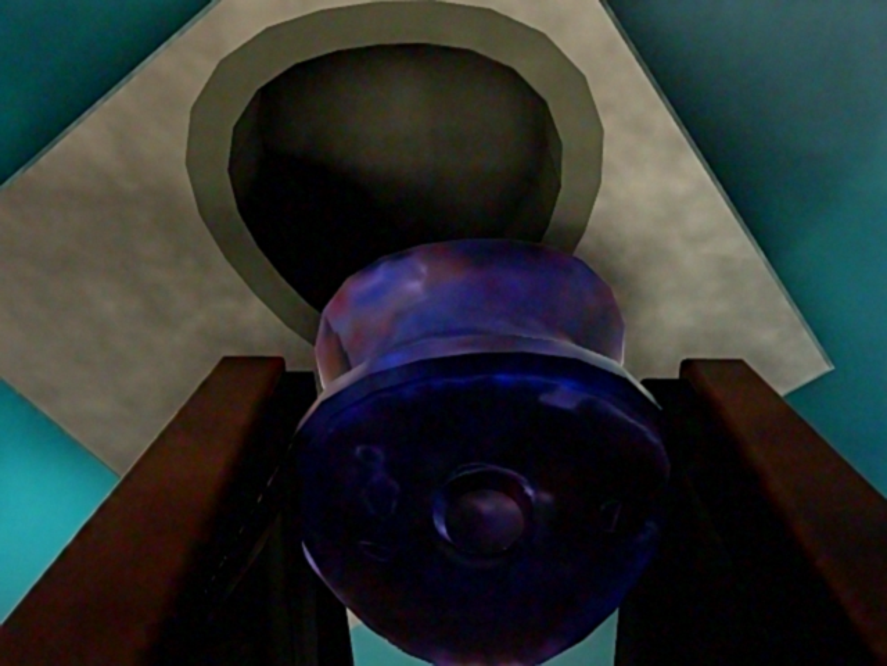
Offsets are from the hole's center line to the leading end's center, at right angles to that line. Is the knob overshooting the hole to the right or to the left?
right
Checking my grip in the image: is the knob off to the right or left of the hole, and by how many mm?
Right, 6.0 mm
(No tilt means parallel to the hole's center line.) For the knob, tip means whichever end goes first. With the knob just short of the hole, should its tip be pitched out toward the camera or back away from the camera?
Out toward the camera
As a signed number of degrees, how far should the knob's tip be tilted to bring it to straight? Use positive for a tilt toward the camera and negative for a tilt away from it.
+7°
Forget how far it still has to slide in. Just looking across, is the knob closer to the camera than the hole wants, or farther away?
farther away
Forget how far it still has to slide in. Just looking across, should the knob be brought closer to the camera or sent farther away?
closer
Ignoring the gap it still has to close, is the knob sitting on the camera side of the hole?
No
